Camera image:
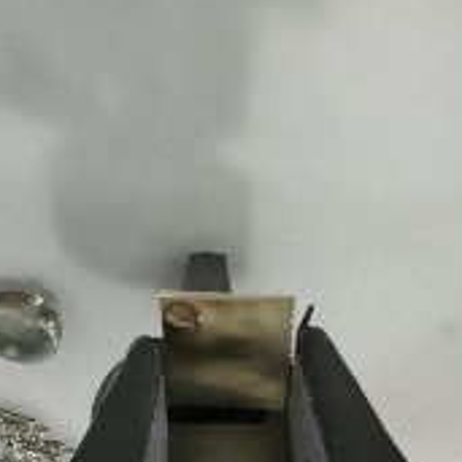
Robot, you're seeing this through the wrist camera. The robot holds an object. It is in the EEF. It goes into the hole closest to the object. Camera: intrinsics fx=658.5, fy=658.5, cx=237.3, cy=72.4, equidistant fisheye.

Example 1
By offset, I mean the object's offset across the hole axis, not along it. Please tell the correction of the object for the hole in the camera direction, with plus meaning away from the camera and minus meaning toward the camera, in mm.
-1 mm
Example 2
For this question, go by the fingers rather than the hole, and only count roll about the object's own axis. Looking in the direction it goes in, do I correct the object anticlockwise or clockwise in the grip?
anticlockwise
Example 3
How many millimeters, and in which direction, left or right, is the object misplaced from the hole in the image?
4 mm, right
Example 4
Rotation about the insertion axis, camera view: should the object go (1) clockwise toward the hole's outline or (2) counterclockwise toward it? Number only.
2
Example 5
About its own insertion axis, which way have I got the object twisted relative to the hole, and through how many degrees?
Clockwise, through 5 degrees.
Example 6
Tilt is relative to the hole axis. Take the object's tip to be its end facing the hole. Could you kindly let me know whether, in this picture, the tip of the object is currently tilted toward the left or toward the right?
The tip is tilted toward the right.
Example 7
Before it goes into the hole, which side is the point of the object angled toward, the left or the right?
It's angled toward the right.
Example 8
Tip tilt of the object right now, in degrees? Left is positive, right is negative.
-3°
